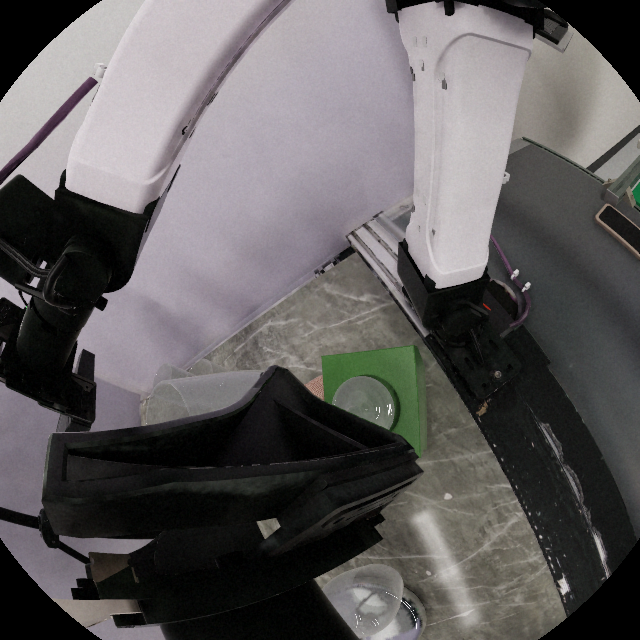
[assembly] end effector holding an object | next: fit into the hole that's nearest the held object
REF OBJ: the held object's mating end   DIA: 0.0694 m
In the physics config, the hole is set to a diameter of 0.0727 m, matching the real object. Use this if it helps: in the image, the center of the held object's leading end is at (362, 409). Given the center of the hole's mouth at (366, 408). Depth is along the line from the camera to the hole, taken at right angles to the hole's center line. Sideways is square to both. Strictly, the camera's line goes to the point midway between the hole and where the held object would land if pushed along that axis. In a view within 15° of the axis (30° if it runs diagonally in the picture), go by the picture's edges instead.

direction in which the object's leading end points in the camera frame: [0.56, 0.17, 0.81]

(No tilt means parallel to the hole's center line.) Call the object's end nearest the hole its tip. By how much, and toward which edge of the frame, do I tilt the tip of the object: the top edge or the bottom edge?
5° toward the top edge
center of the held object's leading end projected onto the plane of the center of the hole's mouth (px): (366, 408)

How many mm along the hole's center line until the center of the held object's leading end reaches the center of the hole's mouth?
Unclear at this size: probably 0 to 16 mm. A closer look would settle it.
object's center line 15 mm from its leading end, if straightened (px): (357, 412)
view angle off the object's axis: 26 degrees
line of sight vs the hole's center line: 20 degrees

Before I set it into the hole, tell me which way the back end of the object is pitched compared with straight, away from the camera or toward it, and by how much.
Away from the camera by 5°

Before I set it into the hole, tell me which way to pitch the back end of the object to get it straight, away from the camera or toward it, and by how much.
Toward the camera by 5°
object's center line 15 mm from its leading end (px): (355, 411)
